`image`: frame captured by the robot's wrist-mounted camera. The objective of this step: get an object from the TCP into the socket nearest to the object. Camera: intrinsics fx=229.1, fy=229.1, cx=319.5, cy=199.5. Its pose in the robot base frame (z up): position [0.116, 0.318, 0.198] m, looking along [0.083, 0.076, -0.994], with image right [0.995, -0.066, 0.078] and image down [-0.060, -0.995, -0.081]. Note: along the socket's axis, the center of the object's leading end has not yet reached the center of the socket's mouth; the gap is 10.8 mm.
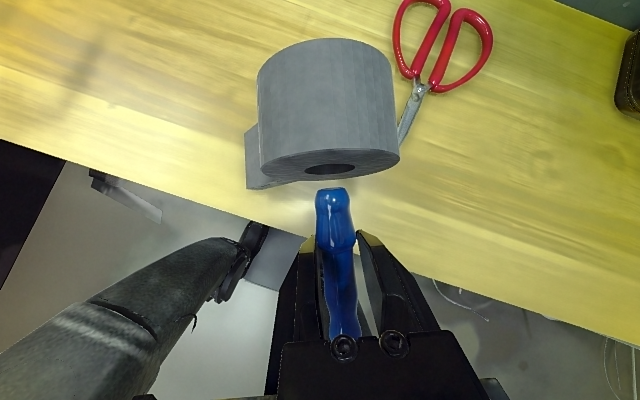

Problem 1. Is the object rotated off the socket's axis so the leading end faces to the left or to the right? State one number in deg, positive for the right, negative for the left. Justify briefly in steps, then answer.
Leading end at (330, 188)
50 mm back along its center line: (339, 278)
If it were straight, that would be at (337, 286)
The difference has a component of 2.3 px to the right
At about 1.9 px/mm, that's 2.3 / 1.9 = 1.2 mm
Its tail end leans asin(1.2 / 50) = 1° that way, so its leading end points to the left
Answer: -1
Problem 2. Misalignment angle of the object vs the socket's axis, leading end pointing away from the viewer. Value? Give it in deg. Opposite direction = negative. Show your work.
If it were straight, the object would be seen about 83° from end-on
It's seen about 95° from end-on
Its tail end leans 95 - 83 = 12° away from the viewer, so its leading end points toward the viewer
Answer: -12
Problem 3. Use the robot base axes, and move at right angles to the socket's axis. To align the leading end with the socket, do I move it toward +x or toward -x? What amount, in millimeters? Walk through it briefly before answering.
Move to the right ≈ 0.0 mm, along [0.99, 0.00, 0.13]
Move away from the viewer ≈ 3.9 mm, along [0.13, 0.00, -0.99]
x: 0.0 × 0.99 + 3.9 × 0.13 = 0.5 mm
Answer: +x, 0.5 mm
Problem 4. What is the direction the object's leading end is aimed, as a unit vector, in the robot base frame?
[-0.05, 0.98, 0.21]
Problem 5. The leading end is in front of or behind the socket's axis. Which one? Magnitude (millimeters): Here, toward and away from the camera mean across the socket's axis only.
Can't tell exactly from this view: probably between 10.0 mm in front and 2.0 mm behind. I'd look again from closer, or from another side.
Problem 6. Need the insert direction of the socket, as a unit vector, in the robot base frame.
[0.00, 1.00, 0.00]
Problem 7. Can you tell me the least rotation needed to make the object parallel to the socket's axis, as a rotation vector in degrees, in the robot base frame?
[-12, 0, -3]
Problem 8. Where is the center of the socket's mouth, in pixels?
(329, 169)
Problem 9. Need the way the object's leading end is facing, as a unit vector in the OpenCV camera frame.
[-0.10, -0.99, -0.14]
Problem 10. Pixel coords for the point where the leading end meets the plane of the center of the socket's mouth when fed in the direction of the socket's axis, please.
(329, 168)
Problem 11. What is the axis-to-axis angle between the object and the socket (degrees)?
12°
